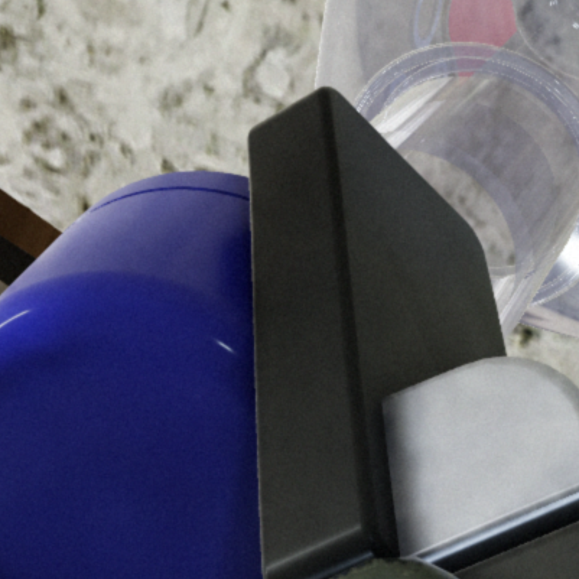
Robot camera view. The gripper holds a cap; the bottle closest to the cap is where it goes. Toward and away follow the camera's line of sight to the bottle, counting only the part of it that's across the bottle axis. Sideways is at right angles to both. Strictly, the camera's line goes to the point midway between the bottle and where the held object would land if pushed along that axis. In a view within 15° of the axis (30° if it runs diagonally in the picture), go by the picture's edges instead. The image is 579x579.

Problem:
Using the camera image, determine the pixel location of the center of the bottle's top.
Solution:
(410, 251)
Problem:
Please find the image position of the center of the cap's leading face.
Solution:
(219, 354)
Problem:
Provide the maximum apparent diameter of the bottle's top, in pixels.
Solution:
257 px
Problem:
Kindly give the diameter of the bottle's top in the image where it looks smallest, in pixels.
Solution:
217 px
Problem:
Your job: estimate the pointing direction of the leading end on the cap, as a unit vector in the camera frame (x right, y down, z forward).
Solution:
[0.25, -0.28, 0.93]
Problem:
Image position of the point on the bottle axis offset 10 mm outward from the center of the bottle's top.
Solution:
(374, 292)
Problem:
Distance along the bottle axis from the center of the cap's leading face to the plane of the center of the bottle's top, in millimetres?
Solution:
32.6 mm
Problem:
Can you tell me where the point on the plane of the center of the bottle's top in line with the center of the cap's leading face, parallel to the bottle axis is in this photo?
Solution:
(367, 209)
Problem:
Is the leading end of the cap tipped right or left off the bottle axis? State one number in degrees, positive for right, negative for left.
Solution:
-7
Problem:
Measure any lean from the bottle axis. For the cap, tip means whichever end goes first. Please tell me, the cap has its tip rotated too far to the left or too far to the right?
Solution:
Too far to the left.
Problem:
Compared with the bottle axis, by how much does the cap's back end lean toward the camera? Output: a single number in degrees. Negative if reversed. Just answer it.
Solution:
8
